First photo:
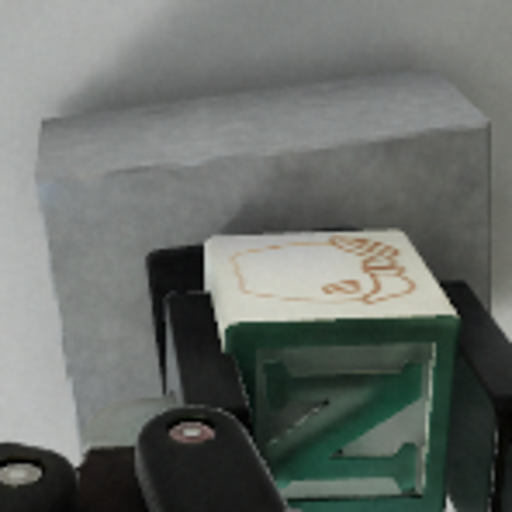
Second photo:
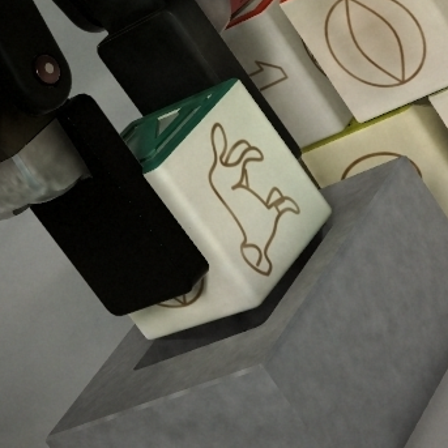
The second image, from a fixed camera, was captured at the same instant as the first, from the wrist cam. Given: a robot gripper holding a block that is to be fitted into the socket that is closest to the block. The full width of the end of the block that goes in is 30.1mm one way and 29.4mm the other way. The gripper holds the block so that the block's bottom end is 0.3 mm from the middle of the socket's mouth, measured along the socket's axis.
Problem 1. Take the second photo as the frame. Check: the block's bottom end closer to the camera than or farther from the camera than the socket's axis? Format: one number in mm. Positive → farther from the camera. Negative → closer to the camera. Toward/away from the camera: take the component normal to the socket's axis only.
6

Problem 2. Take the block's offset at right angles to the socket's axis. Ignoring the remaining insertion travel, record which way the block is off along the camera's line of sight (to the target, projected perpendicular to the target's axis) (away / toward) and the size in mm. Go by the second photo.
Away, 6 mm

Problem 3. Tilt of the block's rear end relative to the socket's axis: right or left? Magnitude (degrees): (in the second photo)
left, 0.3 deg

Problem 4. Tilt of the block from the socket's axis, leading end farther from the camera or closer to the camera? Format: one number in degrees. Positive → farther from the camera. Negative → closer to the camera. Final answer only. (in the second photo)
0.1

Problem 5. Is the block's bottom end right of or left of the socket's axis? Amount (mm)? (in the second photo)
right, 3 mm

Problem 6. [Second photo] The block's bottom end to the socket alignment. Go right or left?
left

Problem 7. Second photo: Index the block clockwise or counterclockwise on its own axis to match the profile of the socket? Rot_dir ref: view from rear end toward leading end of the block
counterclockwise

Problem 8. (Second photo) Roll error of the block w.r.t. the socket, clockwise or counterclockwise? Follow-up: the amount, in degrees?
clockwise, 5.4 deg
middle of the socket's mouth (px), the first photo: (260, 335)
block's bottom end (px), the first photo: (302, 323)
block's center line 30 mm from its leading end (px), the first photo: (339, 426)
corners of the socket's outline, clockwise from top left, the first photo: (144, 251), (359, 223), (369, 413), (168, 438)
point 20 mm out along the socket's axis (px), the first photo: (280, 401)
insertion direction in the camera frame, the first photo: [-0.03, -0.40, 0.91]
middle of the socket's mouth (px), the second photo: (233, 296)
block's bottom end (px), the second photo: (241, 277)
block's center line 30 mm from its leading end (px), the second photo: (146, 144)
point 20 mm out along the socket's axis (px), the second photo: (170, 207)
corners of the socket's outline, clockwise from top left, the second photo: (206, 272), (335, 221), (264, 324), (130, 372)
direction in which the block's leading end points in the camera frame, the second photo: [0.55, 0.79, 0.27]
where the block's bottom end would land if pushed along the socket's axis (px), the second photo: (242, 278)
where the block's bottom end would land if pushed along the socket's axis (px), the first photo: (301, 322)
